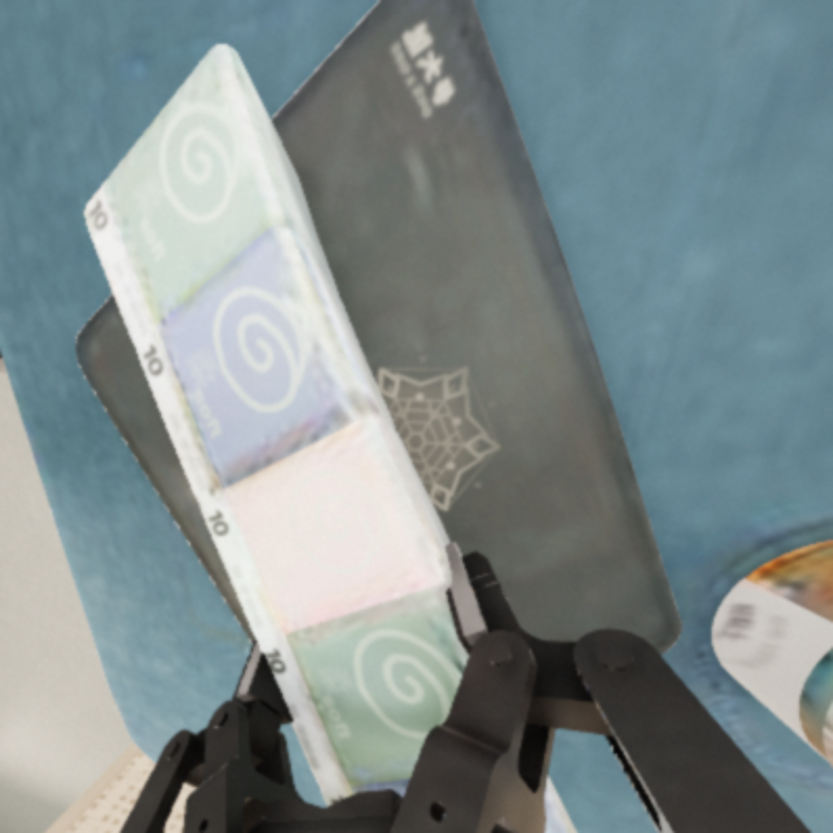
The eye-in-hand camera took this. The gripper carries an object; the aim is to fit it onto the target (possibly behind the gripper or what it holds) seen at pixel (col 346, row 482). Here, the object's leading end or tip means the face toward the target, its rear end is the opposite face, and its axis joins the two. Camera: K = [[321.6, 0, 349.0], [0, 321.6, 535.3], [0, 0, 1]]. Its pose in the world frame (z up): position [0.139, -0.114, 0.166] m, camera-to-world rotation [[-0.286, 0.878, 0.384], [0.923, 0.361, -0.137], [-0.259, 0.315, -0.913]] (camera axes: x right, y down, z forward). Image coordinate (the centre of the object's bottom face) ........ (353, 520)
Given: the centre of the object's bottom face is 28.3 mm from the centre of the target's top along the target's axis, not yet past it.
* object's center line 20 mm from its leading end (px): (336, 525)
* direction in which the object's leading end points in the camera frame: [0.34, -0.14, 0.93]
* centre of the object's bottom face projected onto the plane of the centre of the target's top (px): (366, 506)
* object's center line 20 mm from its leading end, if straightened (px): (340, 534)
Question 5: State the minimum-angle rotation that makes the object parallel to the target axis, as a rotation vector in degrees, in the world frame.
[-8, 8, 0]
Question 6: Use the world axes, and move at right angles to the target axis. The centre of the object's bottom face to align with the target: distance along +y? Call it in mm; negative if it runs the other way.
-14.2
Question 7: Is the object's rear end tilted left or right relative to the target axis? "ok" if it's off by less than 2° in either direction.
left
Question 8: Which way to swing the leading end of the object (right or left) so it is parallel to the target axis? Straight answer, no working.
left
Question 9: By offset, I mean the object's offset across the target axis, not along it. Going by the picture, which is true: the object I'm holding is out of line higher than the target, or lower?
lower
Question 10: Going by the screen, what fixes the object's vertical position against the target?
Bring it higher
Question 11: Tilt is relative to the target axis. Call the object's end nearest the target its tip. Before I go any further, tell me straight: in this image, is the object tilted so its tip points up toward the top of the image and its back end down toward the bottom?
No
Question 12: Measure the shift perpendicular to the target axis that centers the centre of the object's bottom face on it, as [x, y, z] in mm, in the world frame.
[-8.0, -14.2, 0.0]
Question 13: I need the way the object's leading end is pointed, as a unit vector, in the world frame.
[0.13, 0.14, -0.98]
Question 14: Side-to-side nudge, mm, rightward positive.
-11.2 mm
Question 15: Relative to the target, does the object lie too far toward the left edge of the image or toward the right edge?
It lies too far toward the right edge.
